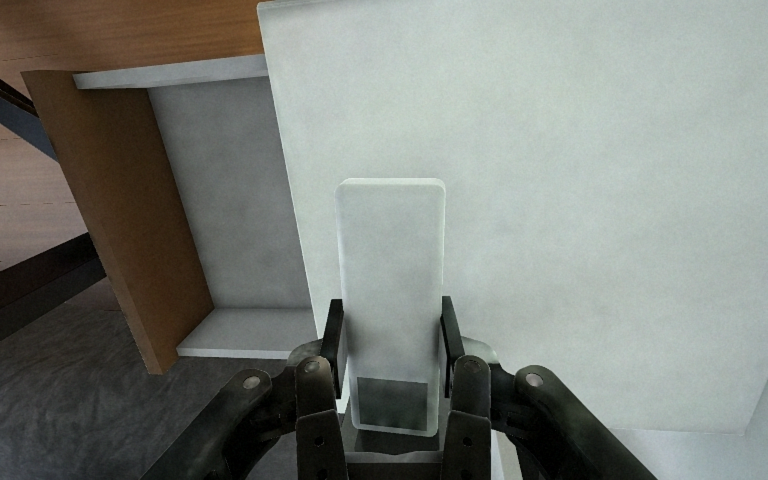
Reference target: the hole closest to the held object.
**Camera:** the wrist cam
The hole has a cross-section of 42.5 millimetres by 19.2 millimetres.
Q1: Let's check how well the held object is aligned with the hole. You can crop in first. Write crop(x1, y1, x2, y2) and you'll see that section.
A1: crop(140, 90, 530, 480)
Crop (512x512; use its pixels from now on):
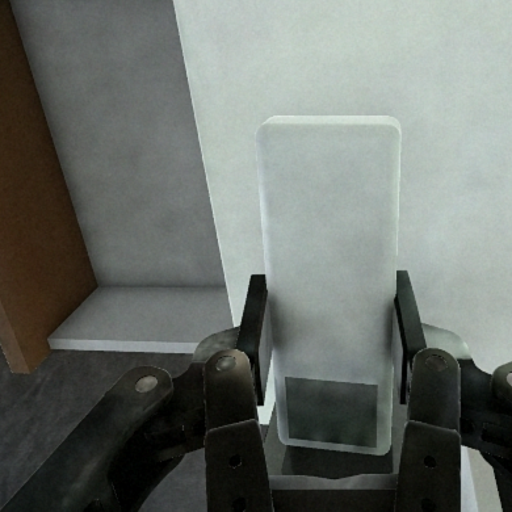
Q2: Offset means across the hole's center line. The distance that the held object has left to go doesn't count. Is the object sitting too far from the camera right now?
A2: Yes
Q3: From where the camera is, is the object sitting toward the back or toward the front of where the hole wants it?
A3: back
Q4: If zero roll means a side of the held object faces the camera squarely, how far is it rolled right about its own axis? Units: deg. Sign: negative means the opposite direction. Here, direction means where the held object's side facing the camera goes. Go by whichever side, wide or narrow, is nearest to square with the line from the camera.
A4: -8
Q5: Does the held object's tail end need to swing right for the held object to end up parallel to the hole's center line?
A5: No
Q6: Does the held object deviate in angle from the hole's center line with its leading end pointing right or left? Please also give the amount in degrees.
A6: 5° left
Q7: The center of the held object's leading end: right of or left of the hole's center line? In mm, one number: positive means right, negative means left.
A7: 0
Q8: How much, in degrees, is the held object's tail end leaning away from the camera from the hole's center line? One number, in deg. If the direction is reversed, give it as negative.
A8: 1
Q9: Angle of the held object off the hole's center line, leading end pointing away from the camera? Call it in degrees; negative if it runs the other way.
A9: -1
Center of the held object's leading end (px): x=335, y=434
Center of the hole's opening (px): x=337, y=459
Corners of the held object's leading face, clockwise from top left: x=289, y=412, x=388, y=423, x=387, y=459, x=279, y=446
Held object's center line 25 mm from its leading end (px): x=334, y=382
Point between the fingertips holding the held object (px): x=330, y=292
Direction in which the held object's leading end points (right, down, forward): [0.03, 0.93, 0.36]
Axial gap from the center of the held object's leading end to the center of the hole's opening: 11 mm
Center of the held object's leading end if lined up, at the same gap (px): x=334, y=438
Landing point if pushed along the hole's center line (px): x=338, y=455
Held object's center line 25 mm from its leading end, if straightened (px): x=328, y=384
